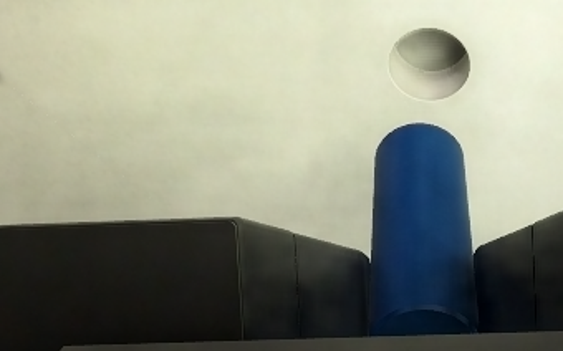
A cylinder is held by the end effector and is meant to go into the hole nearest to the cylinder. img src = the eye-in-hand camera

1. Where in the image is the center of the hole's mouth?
[428, 65]

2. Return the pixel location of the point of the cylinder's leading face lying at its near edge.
[423, 121]

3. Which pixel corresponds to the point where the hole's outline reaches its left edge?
[388, 61]

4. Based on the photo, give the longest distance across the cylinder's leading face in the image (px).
89

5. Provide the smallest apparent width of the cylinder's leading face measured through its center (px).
75

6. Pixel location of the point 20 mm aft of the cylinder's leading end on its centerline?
[421, 226]

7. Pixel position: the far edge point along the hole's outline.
[425, 100]

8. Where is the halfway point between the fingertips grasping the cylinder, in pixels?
[430, 280]

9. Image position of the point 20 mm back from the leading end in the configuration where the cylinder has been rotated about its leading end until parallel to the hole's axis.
[413, 224]

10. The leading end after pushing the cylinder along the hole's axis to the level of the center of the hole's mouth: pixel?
[427, 74]

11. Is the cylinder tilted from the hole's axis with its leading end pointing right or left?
left

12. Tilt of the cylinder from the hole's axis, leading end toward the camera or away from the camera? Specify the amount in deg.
1° toward

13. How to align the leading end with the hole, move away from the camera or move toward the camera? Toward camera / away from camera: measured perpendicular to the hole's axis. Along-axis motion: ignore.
toward

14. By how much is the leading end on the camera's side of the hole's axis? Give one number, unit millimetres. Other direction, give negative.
-2

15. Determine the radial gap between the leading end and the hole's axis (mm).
2
